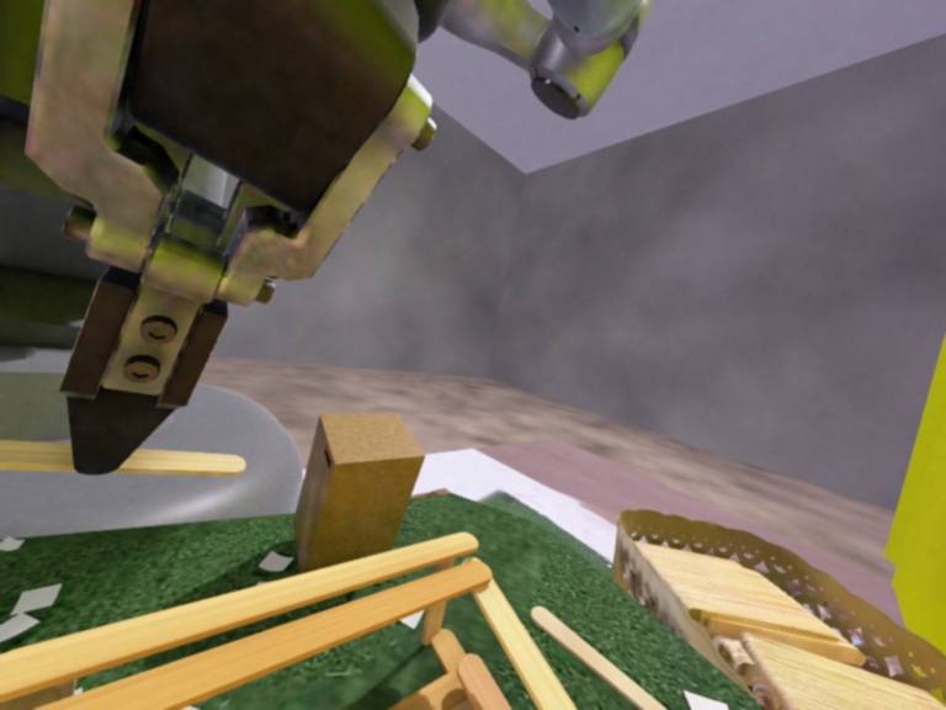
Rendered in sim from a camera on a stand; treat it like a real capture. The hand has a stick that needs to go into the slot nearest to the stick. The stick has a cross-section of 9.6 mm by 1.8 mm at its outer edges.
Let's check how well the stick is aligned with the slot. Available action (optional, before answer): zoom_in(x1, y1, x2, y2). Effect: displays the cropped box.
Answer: zoom_in(110, 360, 420, 670)
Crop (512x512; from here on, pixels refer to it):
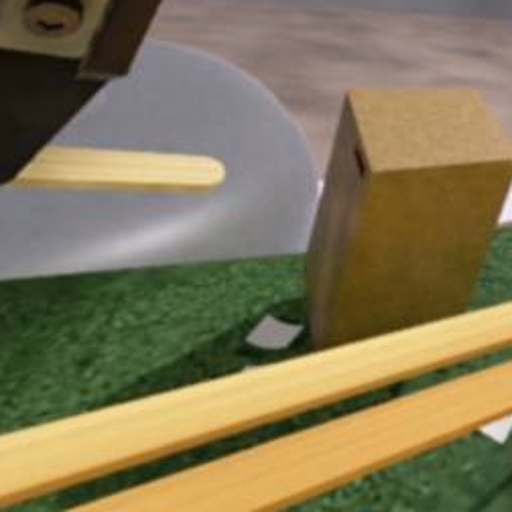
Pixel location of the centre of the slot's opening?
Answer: (359, 159)
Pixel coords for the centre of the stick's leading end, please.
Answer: (223, 174)
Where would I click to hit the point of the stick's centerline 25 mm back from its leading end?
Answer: (62, 167)
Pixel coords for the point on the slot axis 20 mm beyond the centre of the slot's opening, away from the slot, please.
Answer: (262, 167)
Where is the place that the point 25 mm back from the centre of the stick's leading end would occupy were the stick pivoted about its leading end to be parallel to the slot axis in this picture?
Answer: (57, 188)
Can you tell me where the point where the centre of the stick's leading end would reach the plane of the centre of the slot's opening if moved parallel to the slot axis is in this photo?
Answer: (356, 163)
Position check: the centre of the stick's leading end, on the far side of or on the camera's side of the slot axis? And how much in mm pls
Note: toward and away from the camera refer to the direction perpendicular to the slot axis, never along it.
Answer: far side, 2 mm
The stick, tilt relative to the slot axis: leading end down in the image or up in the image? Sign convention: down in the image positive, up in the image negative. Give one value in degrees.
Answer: 8
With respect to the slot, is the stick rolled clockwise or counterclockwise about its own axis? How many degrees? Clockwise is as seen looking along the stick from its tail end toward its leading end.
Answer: counterclockwise, 3°
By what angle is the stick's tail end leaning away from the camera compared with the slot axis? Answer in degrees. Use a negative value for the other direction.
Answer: -9
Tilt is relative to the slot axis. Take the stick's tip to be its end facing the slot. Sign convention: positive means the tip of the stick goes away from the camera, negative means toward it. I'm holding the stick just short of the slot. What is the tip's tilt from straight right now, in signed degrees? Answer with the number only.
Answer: 9
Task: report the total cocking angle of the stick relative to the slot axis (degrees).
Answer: 12°
